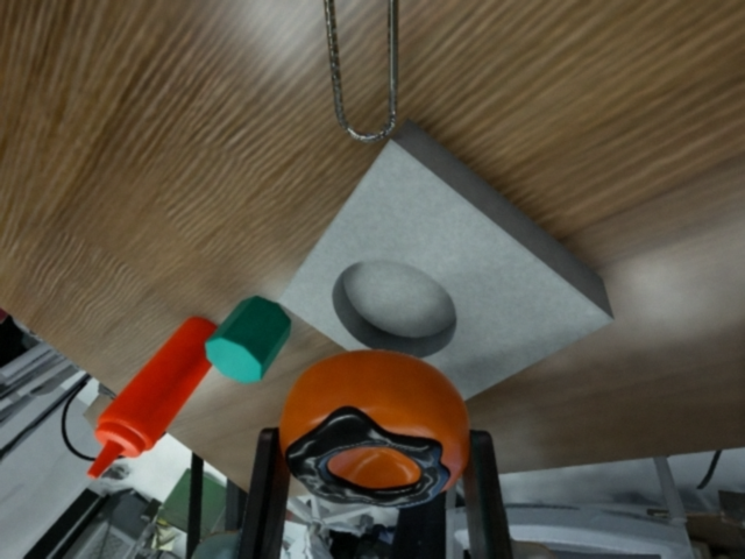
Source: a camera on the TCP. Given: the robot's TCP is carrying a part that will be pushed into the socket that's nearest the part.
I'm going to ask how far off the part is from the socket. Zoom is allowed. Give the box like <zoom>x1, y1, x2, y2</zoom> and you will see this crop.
<zoom>140, 129, 570, 559</zoom>
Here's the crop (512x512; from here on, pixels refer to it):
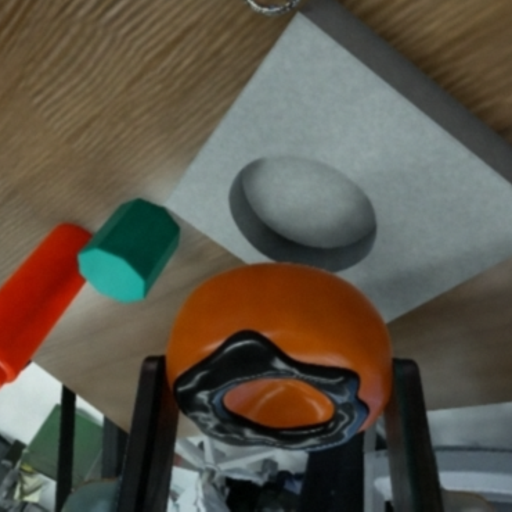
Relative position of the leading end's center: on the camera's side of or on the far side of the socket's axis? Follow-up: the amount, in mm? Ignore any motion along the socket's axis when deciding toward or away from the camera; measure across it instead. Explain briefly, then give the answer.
Leading end at x=281, y=321, socket at x=300, y=219
Gap along the axis ≈ 56.9 mm
Pushed straight in, it lands at x=322, y=201
Its miss has a component of 24.2 px towards the camera
Scale that way ≈ 1.86 px/mm
Offset = 24.2 / 1.86 = 13.0 mm
Final answer: 13.0 mm to the camera's side
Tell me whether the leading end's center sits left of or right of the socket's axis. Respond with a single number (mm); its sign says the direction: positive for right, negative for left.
+6.1
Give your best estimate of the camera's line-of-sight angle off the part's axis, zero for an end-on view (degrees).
55
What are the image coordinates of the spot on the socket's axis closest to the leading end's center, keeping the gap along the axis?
x=254, y=337
